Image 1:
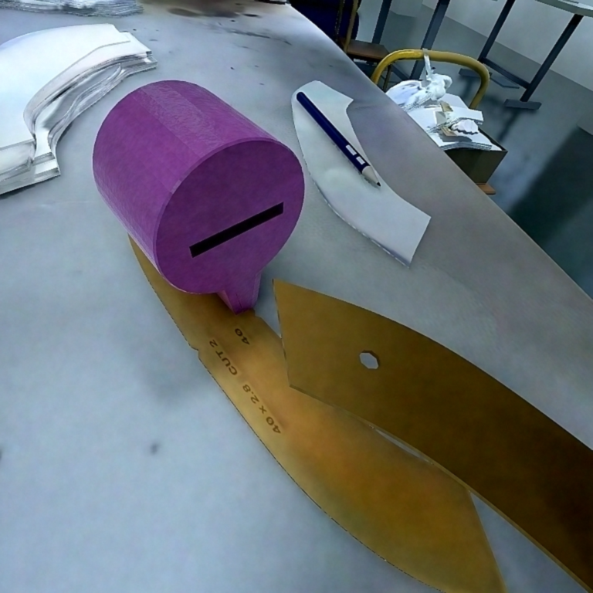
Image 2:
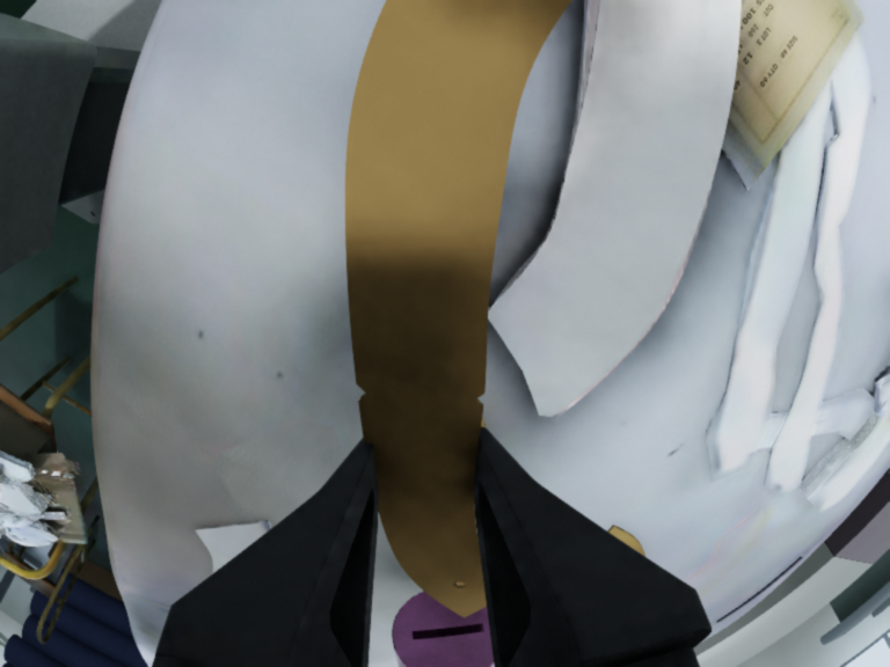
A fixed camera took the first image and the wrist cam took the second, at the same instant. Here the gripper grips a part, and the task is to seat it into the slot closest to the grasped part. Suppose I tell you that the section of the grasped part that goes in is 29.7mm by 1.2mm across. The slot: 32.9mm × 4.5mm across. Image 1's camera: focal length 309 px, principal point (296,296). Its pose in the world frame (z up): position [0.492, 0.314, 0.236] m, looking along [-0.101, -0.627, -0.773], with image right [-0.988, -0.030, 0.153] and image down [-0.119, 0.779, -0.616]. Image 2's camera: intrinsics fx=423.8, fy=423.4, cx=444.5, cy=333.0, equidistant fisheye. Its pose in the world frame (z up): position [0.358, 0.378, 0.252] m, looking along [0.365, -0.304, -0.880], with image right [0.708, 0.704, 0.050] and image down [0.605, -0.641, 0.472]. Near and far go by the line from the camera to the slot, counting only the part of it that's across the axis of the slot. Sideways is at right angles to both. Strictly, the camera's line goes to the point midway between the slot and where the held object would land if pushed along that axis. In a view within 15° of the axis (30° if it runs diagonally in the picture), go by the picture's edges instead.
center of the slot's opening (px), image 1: (240,228)
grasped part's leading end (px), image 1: (272,279)
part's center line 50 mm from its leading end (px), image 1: (434,440)
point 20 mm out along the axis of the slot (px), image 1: (283,269)
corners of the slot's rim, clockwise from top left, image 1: (189,246), (283,201), (282,212), (192,258)
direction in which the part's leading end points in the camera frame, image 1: [-0.66, -0.65, 0.37]
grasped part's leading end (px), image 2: (464,616)
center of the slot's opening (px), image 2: (448,632)
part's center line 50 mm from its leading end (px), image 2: (471,556)
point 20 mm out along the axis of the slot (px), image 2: (449,616)
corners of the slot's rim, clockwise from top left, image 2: (412,631), (482,623), (484,631), (413,639)
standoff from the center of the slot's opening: 22.2 mm
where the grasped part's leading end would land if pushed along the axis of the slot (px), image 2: (461,634)
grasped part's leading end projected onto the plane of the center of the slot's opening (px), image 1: (223,230)
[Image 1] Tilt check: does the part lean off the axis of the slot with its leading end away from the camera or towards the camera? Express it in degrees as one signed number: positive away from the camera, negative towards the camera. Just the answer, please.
-1
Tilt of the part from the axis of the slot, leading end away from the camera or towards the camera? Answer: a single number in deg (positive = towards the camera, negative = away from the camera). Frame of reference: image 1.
+1
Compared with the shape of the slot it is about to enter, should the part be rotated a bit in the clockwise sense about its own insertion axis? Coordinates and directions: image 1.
No
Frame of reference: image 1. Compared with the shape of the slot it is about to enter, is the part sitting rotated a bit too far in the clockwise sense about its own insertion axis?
Yes
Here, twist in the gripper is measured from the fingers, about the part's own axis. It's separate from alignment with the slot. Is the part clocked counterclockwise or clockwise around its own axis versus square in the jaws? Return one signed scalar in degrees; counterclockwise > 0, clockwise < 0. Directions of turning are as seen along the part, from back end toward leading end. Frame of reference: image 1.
-6
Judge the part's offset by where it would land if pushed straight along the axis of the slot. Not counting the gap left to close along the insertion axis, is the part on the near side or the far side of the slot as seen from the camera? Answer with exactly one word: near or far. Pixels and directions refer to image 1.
near
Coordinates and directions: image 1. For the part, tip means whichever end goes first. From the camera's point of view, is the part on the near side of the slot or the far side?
The near side.
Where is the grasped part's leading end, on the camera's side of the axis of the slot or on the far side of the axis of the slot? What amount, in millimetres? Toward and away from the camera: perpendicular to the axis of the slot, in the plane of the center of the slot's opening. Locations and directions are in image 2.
camera's side, 0.6 mm
